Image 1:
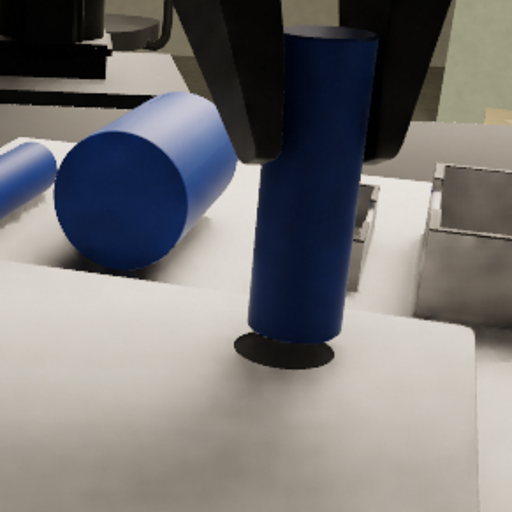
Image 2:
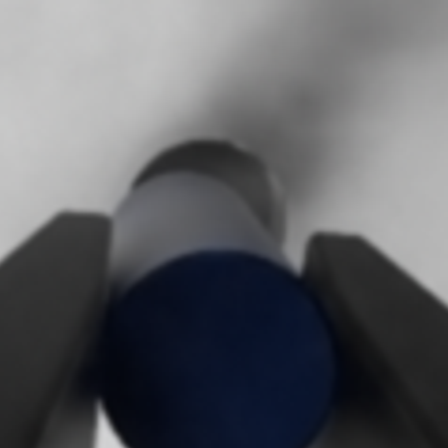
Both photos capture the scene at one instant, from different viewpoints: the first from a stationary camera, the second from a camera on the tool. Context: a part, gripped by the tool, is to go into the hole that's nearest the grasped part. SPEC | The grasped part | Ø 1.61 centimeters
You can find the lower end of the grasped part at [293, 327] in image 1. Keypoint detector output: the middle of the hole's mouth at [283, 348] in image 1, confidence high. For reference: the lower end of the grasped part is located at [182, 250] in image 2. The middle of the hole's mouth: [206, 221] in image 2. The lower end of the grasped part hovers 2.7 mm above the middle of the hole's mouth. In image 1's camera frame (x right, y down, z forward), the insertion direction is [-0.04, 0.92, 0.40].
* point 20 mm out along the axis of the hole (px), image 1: [296, 235]
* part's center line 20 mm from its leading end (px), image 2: [193, 287]

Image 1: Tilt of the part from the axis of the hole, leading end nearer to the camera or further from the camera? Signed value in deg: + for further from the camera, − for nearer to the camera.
0
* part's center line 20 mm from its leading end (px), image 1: [305, 214]

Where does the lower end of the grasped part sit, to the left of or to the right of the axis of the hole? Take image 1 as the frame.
right

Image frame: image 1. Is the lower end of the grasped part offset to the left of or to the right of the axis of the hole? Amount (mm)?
right, 1 mm
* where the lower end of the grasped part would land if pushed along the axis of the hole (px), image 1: [292, 341]

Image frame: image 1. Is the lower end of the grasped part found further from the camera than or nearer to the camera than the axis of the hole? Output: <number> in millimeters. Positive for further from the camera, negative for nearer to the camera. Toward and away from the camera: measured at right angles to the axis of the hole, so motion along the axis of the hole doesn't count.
3

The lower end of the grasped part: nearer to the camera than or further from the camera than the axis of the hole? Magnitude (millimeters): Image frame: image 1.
further, 3 mm

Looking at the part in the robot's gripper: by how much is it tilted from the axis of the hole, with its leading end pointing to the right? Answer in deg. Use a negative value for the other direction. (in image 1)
1
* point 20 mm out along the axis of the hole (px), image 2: [218, 254]
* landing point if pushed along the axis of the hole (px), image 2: [181, 246]
